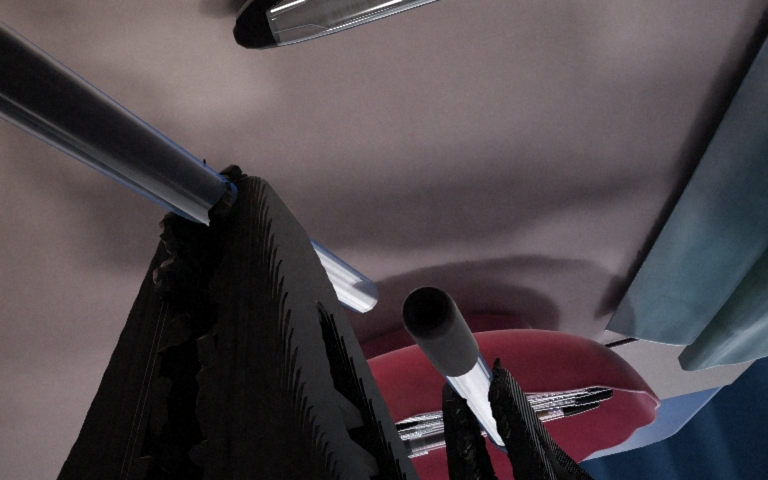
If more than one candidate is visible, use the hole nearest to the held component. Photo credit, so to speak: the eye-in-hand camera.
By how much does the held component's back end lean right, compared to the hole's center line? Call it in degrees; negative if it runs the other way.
1
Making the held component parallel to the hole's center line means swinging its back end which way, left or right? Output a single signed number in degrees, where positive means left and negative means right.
1
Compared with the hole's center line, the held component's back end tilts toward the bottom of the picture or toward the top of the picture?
Down
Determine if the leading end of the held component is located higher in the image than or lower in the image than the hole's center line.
Lower
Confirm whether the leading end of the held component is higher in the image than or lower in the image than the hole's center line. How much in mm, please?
Lower, 1.2 mm
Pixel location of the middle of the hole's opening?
(426, 309)
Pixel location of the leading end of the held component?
(361, 295)
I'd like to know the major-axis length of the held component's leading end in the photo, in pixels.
35 px
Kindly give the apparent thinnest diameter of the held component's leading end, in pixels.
33 px
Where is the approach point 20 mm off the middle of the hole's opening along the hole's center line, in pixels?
(396, 263)
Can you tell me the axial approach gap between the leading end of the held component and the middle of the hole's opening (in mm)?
11.8 mm
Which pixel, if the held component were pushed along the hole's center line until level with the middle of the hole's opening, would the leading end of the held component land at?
(381, 320)
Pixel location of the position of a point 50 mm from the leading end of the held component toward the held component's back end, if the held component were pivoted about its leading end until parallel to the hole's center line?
(233, 134)
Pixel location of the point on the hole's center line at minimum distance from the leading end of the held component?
(409, 283)
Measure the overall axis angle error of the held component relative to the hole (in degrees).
11°
